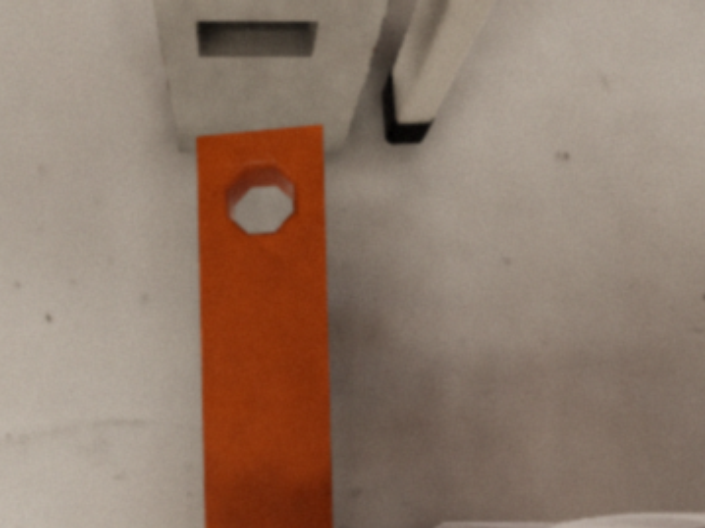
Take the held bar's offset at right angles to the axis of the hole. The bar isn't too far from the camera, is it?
No, it isn't.

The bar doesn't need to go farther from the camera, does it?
Yes, it does.

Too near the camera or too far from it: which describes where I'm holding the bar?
Too near the camera.

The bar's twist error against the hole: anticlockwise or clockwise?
The twist error is anticlockwise.
